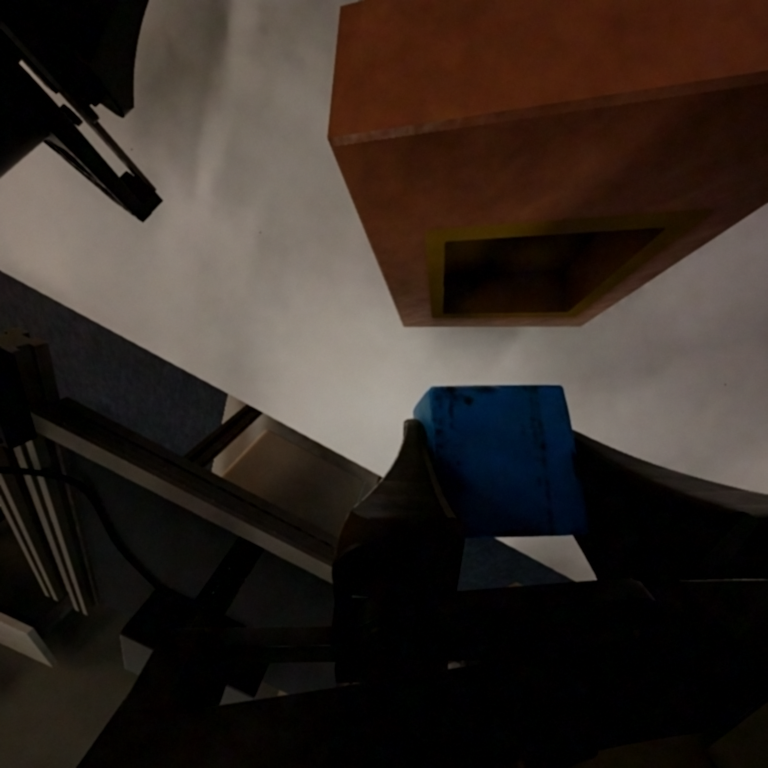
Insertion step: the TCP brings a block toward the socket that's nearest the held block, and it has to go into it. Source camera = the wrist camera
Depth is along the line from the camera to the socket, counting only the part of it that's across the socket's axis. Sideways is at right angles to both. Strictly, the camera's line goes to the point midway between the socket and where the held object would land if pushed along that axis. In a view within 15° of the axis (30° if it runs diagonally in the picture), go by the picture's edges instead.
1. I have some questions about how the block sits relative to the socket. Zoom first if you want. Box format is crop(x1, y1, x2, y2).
crop(308, 130, 768, 590)
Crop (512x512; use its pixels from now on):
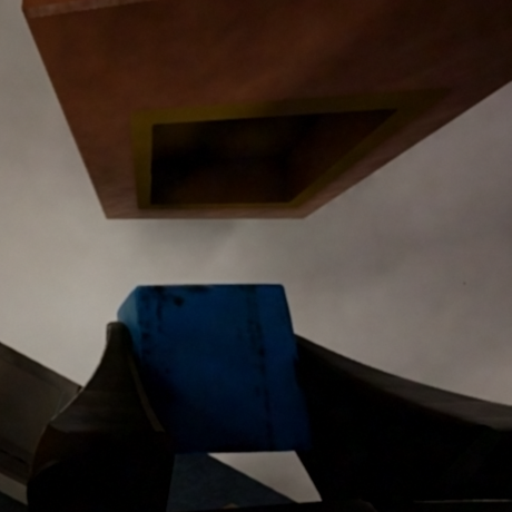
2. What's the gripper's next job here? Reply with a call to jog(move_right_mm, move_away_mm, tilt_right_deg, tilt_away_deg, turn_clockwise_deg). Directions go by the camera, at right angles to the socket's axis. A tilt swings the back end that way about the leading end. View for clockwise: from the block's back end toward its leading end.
jog(15.9, -25.9, -7, 6, -12)
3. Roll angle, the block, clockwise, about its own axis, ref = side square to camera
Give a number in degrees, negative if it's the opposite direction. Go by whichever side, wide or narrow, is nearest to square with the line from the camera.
20
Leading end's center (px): [184, 298]
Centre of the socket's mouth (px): [235, 171]
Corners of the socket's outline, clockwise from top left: [151, 124], [401, 108], [288, 202], [150, 204]
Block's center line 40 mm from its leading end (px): [195, 404]
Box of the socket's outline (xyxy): [150, 108, 401, 204]
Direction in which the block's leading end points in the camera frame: [-0.02, -0.97, 0.25]
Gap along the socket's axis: 39.2 mm
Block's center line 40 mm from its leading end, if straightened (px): [182, 401]
